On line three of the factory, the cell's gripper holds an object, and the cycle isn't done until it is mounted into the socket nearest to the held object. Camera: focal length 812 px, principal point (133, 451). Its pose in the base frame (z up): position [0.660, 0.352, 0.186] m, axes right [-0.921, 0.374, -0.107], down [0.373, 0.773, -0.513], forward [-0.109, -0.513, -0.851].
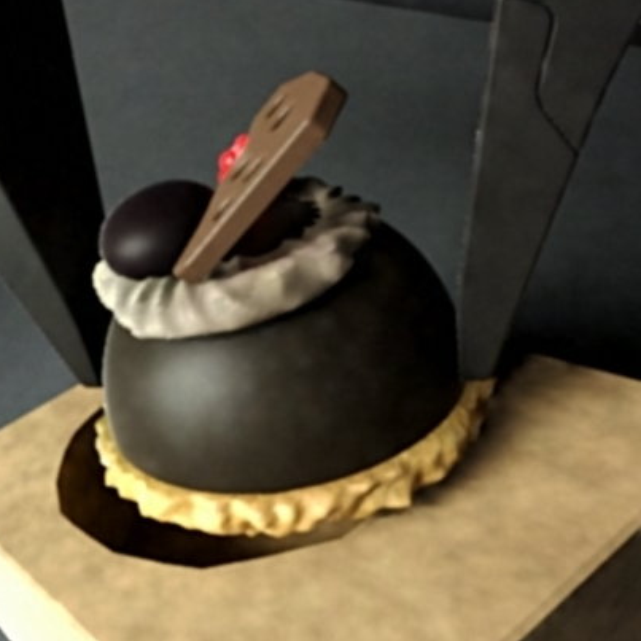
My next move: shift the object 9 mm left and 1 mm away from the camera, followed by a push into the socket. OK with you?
Yes. It's already straight, so go ahead.
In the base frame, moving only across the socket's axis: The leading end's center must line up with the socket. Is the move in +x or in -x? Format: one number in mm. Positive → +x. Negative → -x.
8
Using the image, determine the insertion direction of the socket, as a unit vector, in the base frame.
[0.00, 0.44, -0.90]
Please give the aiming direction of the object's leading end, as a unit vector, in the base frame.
[-0.01, 0.43, -0.90]
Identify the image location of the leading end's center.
(287, 416)
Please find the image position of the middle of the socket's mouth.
(236, 435)
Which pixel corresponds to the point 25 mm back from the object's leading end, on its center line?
(261, 284)
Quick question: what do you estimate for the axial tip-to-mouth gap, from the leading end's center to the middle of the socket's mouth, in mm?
3
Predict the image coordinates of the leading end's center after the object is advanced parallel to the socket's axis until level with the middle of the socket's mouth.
(289, 429)
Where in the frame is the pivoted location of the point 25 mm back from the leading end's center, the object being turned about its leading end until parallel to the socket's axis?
(261, 283)
